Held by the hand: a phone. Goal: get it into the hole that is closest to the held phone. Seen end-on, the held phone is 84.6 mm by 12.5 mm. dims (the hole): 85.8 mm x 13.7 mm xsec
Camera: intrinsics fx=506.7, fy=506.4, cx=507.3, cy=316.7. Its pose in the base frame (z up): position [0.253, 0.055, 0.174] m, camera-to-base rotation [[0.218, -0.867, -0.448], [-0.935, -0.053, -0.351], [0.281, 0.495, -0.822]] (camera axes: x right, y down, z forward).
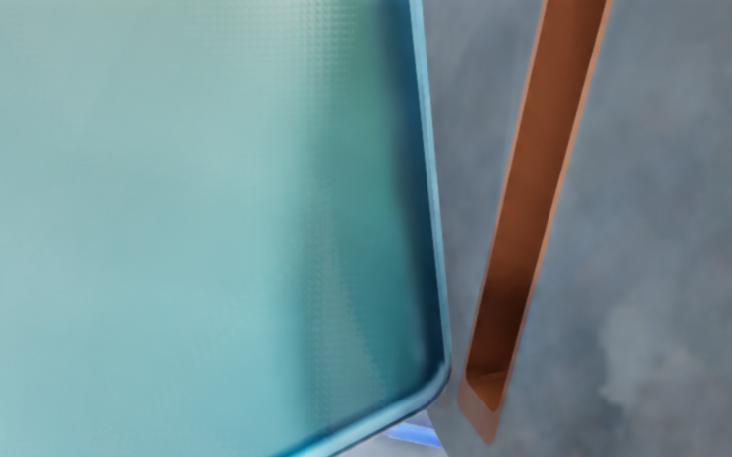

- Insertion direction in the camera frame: [0.82, -0.08, 0.56]
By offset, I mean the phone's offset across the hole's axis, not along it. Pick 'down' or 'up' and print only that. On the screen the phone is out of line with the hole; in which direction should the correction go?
down
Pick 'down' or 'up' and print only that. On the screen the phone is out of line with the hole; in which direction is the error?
up
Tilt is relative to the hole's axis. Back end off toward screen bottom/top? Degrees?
Toward screen bottom, 16°
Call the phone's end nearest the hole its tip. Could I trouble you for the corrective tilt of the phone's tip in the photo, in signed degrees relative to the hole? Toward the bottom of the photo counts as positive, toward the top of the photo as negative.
+16°
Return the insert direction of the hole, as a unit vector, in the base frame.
[0.00, -0.96, -0.27]
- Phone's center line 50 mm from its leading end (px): (29, 289)
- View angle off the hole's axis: 54 degrees
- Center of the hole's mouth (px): (526, 199)
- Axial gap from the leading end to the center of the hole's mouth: 17 mm
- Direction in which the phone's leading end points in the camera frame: [0.78, -0.37, 0.51]
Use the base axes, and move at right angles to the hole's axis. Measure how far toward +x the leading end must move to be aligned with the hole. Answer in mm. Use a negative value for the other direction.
0
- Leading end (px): (422, 184)
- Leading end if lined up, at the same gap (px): (435, 193)
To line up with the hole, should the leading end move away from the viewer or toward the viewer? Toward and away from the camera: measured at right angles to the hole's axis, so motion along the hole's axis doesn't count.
Toward
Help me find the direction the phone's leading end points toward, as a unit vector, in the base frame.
[0.26, -0.89, -0.38]
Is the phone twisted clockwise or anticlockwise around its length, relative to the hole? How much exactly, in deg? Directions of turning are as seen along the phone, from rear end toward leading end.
Anticlockwise, 1 degree
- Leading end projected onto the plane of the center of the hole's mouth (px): (512, 190)
